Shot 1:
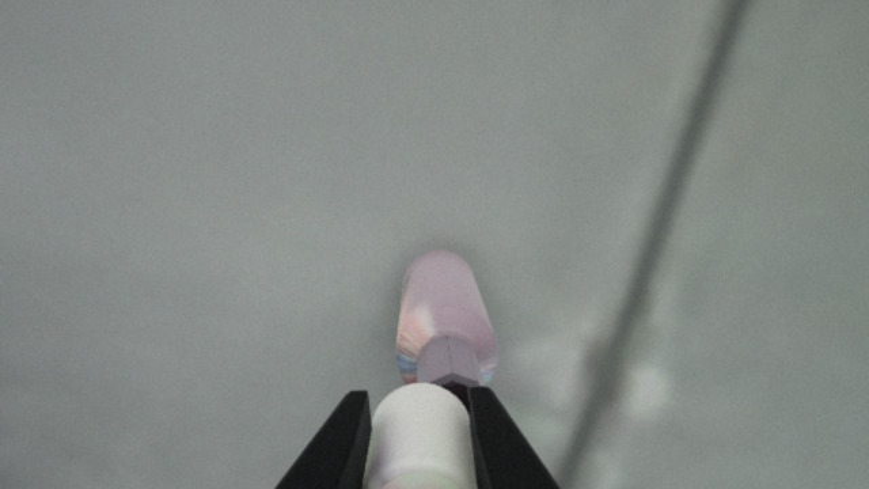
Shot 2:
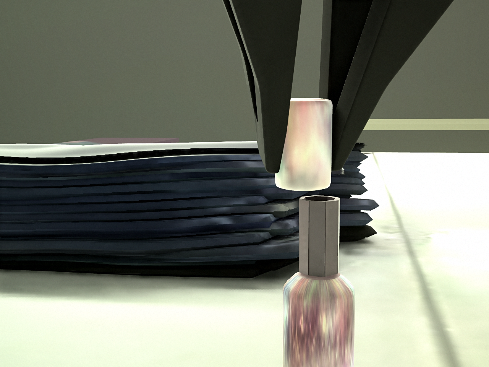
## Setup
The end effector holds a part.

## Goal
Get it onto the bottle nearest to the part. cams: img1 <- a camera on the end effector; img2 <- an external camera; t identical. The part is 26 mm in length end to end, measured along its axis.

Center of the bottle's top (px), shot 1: (453, 407)
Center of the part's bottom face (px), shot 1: (421, 425)
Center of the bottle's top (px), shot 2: (319, 198)
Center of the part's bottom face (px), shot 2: (302, 186)
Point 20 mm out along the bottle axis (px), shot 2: (320, 132)
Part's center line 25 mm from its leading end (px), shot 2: (303, 102)
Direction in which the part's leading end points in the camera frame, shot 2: [0.01, 0.98, 0.19]
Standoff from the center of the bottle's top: 4 mm
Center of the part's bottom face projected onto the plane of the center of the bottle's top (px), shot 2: (302, 199)
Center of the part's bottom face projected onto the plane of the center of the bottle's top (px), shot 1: (421, 416)
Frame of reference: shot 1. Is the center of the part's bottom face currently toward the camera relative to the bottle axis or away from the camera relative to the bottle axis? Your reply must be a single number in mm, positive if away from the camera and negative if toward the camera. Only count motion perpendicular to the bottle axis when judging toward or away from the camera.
1
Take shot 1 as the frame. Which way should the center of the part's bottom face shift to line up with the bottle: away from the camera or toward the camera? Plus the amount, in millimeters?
Toward, 1 mm
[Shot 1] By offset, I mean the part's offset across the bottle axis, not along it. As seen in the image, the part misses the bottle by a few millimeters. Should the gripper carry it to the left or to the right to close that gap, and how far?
To the right, 6 mm
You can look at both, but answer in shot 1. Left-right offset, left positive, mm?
6 mm
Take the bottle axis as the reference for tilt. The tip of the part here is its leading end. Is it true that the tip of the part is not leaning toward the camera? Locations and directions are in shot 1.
No
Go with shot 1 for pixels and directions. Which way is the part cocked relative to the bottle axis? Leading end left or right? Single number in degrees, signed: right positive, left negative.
1
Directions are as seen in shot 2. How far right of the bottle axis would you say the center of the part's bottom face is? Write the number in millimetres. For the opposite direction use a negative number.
-5
